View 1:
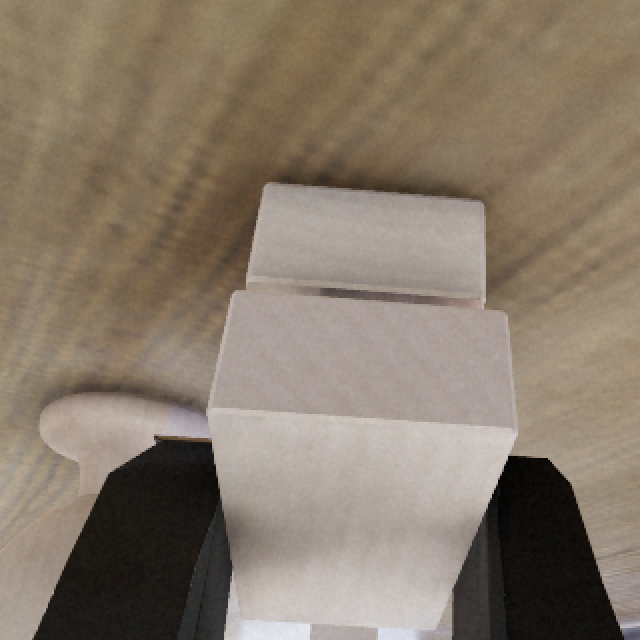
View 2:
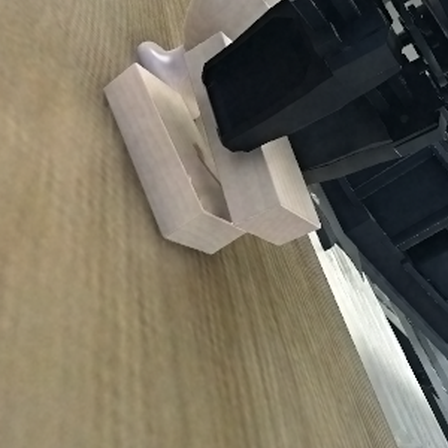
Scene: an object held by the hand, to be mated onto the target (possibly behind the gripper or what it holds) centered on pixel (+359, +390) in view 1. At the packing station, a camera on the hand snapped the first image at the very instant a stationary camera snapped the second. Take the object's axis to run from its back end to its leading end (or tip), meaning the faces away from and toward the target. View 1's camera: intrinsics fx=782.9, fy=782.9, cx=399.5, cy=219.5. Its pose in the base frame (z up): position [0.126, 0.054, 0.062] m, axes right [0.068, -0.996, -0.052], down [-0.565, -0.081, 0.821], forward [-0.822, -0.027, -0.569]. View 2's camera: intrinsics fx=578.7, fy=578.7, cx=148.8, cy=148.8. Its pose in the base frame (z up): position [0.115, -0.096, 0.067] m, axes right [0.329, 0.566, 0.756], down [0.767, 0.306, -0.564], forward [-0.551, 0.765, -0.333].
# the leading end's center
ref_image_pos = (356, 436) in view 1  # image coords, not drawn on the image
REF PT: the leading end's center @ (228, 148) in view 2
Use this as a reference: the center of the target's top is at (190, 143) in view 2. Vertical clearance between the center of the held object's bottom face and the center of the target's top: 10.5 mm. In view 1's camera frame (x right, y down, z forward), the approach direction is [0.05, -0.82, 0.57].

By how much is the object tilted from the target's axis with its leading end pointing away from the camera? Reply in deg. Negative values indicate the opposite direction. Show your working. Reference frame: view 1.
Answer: If it were straight, the object would be seen about 71° from end-on
It's seen about 62° from end-on
Its back end leans 71 - 62 = 9° closer to the camera, so its leading end points farther from the camera
=> 9
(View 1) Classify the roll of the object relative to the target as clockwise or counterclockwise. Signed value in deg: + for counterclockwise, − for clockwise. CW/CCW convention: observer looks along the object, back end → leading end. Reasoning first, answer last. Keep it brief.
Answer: Across its leading end, its midline runs from (245, 429) to (465, 444)
Matched to the target, that would run from (245, 429) to (465, 443)
So it's rolled about 1° clockwise
=> -1
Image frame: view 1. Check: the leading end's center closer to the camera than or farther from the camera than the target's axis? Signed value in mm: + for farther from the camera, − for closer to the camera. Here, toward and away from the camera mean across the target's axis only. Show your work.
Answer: View 1: leading end at (356, 436), target at (359, 390)
View 2: leading end at (228, 148), target at (190, 143)
Let g be the gap along the axis, d the offset away from view 1's camera, and s the offset to the right in view 1
s ≈ 0.2 mm
In view 1 it looks 6.0 mm out along the axis: 0.93 g + 0.38 d = 6.0
In view 2 it looks 8.0 mm across the axis (down is positive): -0.83 d - 0.56 s = 8.0
Solving: g = 10.4 mm, d = -9.8 mm
=> -9.8
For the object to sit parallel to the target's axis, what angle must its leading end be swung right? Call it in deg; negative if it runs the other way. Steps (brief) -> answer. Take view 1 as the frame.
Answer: Leading end at (356, 436)
10 mm back along its center line: (351, 510)
If it were straight, that would be at (349, 514)
The difference has a component of 1.2 px right
At about 8.04 px/mm, that's 1.2 / 8.04 = 0.1 mm
Its back end leans asin(0.1 / 10) = 1° that way, so its leading end points left
=> 1
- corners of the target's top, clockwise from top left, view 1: (241, 280), (490, 300), (434, 460), (273, 448)
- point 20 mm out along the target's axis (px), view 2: (240, 107)
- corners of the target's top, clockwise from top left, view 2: (134, 59), (181, 93), (250, 232), (204, 210)
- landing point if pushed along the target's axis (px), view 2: (202, 167)
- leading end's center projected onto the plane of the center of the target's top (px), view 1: (362, 363)
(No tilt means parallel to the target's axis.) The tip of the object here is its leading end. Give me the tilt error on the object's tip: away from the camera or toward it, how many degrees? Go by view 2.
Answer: Away from the camera, 6°
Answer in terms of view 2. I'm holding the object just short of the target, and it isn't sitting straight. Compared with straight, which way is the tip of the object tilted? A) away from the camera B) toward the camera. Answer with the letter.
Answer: A
